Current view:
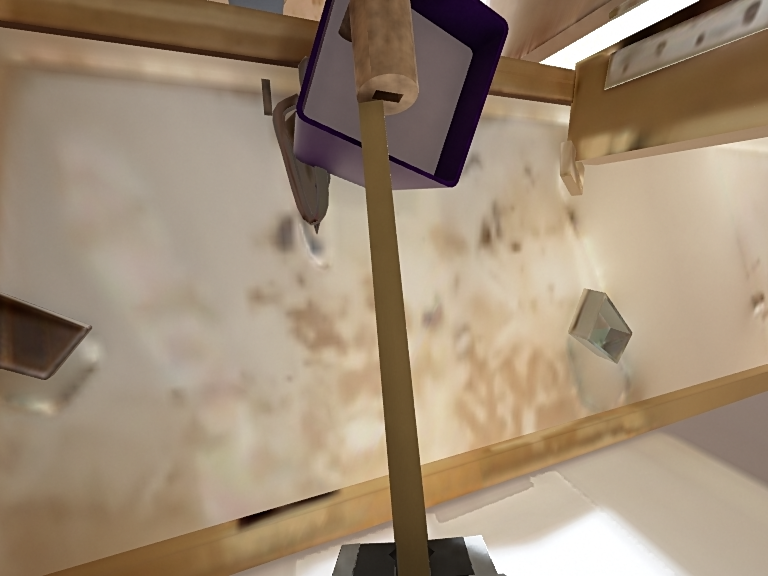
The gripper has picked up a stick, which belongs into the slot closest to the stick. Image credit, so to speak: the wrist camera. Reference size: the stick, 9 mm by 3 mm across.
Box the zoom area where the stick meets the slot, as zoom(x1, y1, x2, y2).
zoom(290, 60, 430, 200)
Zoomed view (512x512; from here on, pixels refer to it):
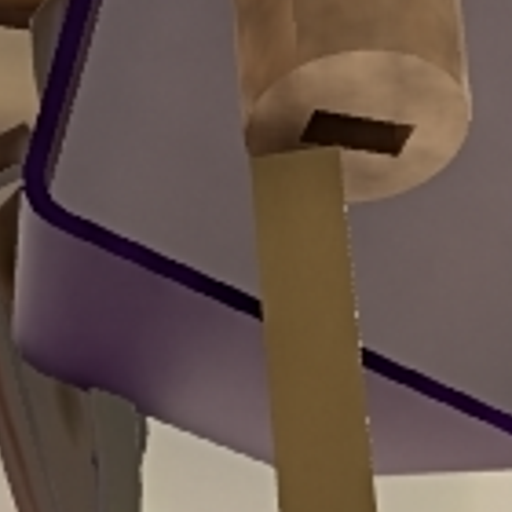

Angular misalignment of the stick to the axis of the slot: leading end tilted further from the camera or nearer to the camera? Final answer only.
further

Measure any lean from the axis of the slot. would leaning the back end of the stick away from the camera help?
yes

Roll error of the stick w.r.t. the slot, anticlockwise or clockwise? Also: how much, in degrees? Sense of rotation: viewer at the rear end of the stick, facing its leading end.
anticlockwise, 24°

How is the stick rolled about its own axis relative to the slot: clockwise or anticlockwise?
anticlockwise

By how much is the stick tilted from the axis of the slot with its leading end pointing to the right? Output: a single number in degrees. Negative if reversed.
-1

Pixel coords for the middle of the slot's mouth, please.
(357,133)

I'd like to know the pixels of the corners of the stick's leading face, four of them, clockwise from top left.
(249,157), (339,144), (341,168), (254,180)

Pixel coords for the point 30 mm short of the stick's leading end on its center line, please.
(320,428)

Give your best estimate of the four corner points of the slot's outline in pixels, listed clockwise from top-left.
(314,109), (416,126), (398,156), (299,141)

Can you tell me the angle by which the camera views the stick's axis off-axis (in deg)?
47°

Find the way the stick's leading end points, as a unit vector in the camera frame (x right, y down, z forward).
[-0.09, -0.97, 0.23]

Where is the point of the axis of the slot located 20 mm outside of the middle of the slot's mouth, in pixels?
(374,325)

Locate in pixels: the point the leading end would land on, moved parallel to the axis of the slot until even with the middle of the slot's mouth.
(294,140)

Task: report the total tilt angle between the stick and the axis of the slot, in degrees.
9°
